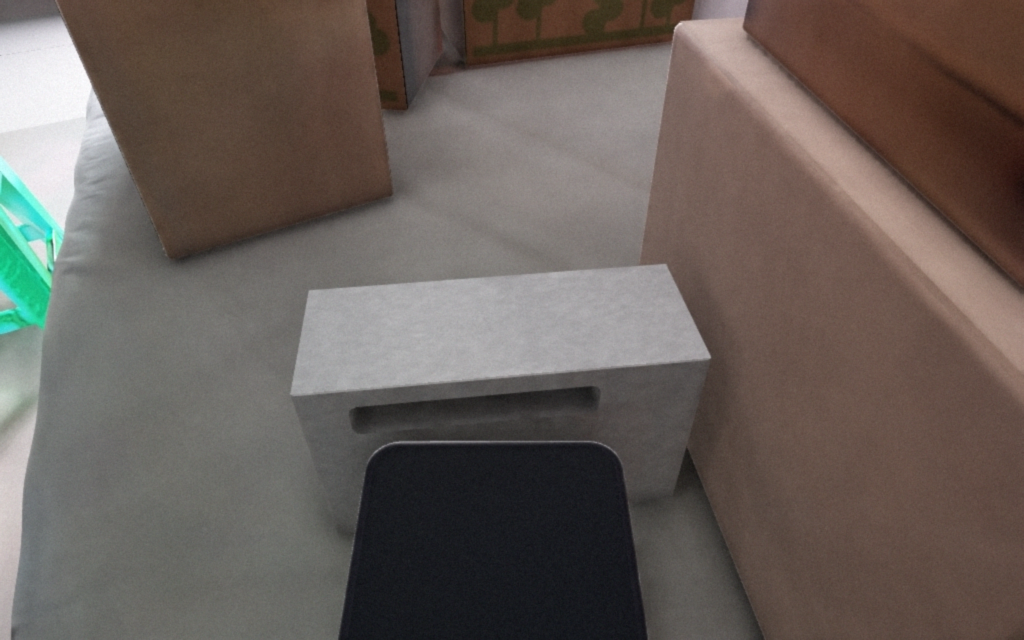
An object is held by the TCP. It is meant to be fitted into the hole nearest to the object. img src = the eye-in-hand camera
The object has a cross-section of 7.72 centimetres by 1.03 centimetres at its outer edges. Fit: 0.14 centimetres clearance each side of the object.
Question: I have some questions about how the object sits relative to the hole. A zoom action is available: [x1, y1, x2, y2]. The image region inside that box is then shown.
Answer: [330, 190, 780, 640]
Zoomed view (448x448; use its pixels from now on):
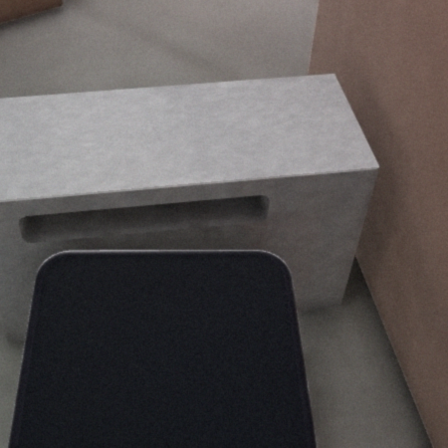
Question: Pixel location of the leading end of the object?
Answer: [164, 256]
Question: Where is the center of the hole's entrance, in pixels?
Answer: [146, 219]
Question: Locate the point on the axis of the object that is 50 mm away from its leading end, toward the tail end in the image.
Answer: [163, 421]
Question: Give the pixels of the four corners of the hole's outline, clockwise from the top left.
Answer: [16, 216], [270, 194], [266, 221], [23, 243]
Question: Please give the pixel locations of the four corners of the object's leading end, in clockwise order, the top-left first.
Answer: [53, 247], [274, 247], [270, 264], [57, 264]
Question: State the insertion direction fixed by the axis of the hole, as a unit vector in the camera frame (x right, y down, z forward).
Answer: [-0.12, -0.66, 0.74]
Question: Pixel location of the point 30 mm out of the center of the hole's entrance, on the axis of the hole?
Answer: [154, 298]
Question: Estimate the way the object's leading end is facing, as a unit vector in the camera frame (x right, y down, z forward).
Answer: [-0.01, -0.72, 0.69]
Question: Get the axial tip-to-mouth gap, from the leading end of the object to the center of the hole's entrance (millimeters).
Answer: 12.3 mm
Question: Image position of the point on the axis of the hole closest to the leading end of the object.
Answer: [149, 249]
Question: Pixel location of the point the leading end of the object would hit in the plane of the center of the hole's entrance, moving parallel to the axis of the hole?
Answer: [160, 225]
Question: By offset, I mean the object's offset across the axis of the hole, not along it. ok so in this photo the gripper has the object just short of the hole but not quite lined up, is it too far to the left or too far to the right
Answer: too far to the right
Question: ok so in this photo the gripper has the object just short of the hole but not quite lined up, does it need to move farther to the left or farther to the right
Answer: farther to the left
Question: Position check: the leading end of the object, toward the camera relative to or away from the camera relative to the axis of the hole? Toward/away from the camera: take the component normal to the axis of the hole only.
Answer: Away
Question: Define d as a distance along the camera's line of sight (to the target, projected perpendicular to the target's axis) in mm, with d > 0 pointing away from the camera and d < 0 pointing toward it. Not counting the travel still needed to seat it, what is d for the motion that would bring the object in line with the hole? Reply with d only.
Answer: -4.2
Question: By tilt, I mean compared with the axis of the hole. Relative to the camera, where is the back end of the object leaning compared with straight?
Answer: Away from the camera
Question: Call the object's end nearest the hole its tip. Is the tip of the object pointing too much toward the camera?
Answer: Yes
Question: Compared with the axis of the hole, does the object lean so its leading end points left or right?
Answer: Right
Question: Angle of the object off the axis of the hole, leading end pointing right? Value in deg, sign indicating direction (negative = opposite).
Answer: 6
